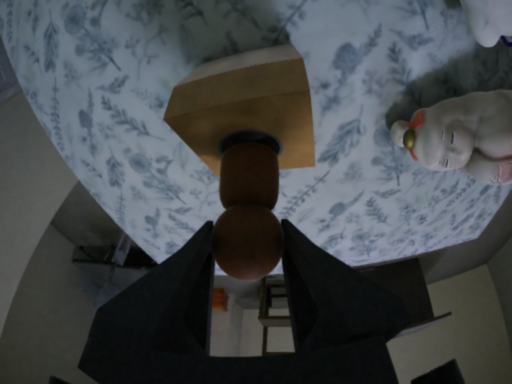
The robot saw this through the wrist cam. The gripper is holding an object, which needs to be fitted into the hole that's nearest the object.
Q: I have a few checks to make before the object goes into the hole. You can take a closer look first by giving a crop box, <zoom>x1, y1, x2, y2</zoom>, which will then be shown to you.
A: <zoom>110, 80, 370, 340</zoom>
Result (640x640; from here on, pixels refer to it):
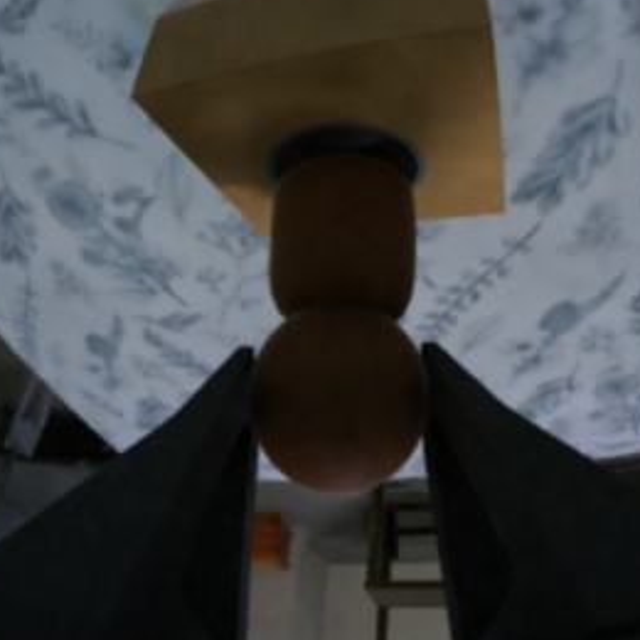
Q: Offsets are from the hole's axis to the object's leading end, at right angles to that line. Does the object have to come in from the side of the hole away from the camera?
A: Yes
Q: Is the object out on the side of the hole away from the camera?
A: Yes
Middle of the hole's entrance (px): (345, 170)
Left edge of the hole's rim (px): (272, 168)
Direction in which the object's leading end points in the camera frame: [0.02, -0.93, 0.36]
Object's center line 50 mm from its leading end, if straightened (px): (337, 409)
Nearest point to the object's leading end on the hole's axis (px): (344, 183)
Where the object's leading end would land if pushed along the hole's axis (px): (345, 174)
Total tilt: 0°
